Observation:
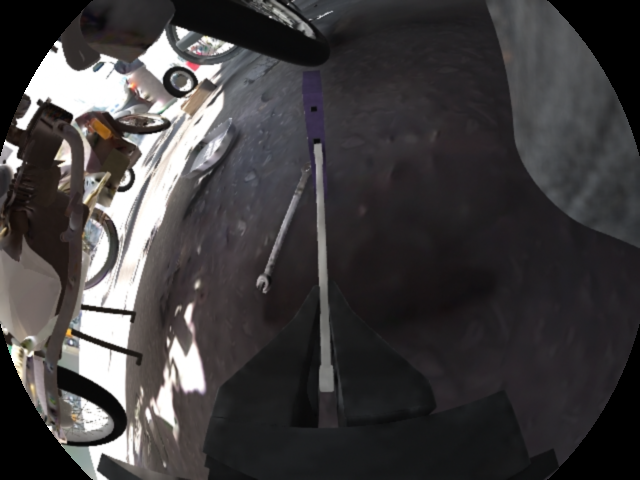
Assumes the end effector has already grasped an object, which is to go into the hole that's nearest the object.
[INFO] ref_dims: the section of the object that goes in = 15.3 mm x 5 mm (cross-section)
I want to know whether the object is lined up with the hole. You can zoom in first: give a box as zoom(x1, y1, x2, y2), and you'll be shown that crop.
zoom(270, 120, 370, 220)
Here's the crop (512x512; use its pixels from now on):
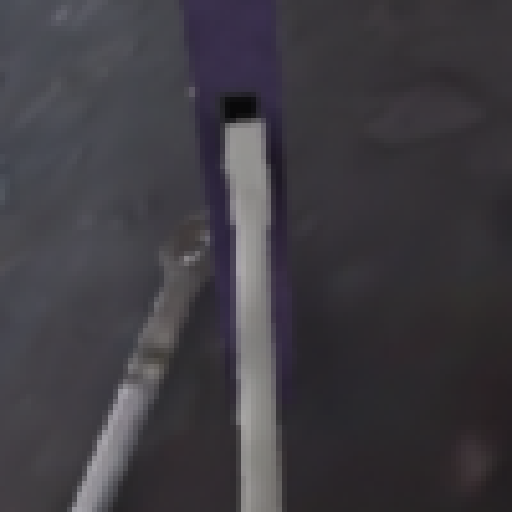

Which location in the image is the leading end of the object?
(248, 141)

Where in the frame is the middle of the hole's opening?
(240, 135)

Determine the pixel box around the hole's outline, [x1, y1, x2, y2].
[217, 94, 262, 174]

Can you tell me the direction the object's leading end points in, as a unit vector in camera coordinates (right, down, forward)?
[-0.03, -0.89, 0.46]

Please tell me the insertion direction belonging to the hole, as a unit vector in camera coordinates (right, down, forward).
[-0.04, -0.90, 0.43]

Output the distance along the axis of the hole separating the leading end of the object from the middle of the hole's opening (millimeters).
5.9 mm

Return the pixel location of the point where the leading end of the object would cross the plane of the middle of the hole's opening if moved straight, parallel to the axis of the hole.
(246, 115)

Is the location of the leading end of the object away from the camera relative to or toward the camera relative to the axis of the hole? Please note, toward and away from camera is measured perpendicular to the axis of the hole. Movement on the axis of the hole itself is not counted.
toward

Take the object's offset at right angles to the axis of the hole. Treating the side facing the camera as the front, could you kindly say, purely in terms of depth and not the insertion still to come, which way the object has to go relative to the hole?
Toward the back

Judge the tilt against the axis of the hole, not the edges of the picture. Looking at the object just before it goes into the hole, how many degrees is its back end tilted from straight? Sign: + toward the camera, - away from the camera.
+2°

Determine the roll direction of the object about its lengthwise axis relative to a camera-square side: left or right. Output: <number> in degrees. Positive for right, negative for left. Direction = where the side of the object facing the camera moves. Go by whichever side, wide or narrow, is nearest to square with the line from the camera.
-3

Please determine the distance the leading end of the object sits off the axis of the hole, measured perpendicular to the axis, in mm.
4.1 mm
